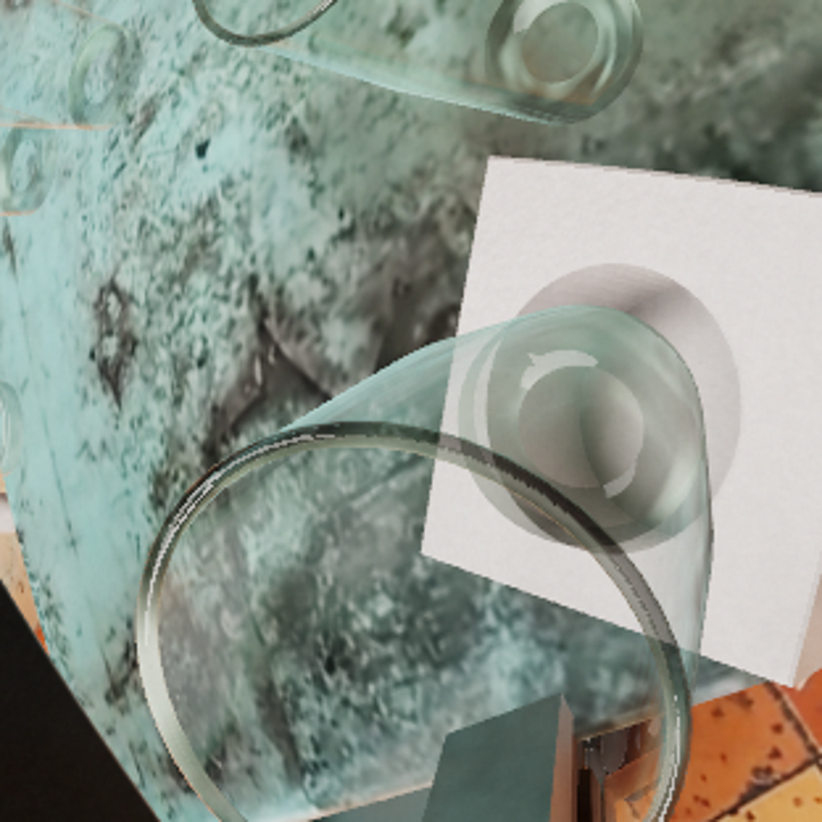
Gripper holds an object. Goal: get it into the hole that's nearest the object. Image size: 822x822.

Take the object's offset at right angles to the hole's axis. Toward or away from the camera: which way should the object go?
Away from the camera
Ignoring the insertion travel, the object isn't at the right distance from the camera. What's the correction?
Move it farther from the camera.
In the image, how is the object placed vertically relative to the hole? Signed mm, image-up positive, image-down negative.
-2.2 mm
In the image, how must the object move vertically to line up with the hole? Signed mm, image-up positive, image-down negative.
+2.2 mm
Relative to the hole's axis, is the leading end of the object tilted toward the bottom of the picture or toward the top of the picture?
Up
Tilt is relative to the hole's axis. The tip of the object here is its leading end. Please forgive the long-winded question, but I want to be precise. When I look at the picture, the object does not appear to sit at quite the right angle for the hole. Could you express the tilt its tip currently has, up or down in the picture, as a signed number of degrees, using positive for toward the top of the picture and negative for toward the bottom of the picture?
+16°
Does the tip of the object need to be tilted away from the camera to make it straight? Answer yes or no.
no
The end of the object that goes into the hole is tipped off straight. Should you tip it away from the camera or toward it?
toward
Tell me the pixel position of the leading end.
[586, 419]
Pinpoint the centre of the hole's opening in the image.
[604, 408]
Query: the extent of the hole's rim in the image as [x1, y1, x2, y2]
[486, 263, 740, 554]
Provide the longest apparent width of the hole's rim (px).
291 px
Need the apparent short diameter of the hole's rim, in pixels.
254 px
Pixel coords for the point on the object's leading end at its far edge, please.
[474, 427]
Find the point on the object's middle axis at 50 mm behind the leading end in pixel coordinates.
[523, 510]
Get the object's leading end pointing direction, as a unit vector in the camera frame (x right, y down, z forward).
[0.22, -0.42, 0.88]
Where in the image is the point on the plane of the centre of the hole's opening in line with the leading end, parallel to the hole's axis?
[613, 420]
